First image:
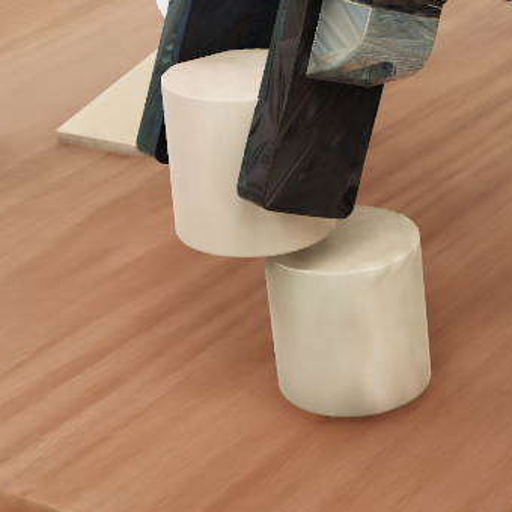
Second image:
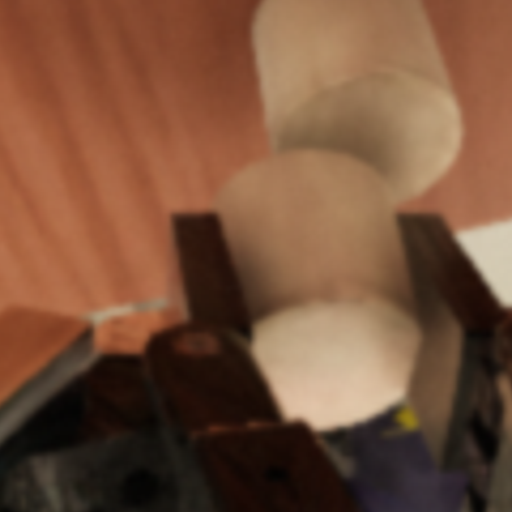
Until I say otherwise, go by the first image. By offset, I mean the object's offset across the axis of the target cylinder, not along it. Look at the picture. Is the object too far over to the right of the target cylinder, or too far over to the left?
left
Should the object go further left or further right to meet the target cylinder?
right
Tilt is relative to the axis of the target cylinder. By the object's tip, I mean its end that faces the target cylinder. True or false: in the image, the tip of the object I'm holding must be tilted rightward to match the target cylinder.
True
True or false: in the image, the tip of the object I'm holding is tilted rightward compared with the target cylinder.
False
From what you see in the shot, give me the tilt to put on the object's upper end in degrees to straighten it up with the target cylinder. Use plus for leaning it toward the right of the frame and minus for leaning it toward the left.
-1.9°
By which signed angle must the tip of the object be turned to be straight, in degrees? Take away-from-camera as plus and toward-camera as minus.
+1.8°
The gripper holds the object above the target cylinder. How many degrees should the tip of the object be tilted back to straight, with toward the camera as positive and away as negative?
-1.8°
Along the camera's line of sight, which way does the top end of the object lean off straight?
Away from the camera
